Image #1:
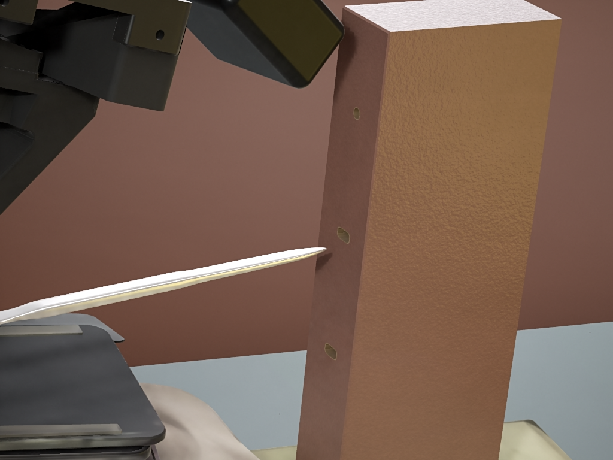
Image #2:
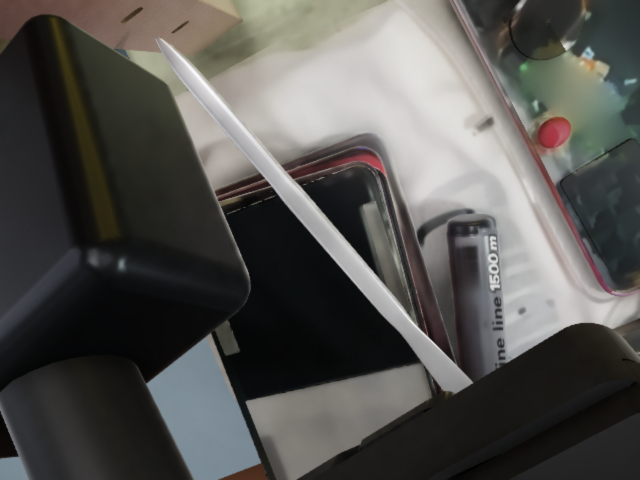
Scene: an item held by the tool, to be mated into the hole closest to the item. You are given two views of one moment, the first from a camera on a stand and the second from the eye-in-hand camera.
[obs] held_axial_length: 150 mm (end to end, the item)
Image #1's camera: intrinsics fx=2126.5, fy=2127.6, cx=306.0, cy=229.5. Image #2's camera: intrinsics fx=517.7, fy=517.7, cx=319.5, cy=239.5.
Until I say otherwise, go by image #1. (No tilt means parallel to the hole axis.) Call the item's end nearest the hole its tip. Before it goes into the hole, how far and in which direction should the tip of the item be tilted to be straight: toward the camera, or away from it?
7° toward the camera

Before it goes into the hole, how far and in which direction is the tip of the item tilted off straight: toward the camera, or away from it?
7° away from the camera

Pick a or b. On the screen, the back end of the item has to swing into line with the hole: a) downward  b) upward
b

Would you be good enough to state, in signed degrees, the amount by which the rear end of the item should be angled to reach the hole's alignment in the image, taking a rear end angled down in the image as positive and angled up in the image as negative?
-4°

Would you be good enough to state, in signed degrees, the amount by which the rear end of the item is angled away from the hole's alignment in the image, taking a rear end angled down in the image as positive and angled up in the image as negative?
+4°

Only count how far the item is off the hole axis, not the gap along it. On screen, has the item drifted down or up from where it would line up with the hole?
Down

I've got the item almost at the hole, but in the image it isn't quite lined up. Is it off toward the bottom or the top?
bottom

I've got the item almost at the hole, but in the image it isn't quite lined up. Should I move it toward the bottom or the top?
top
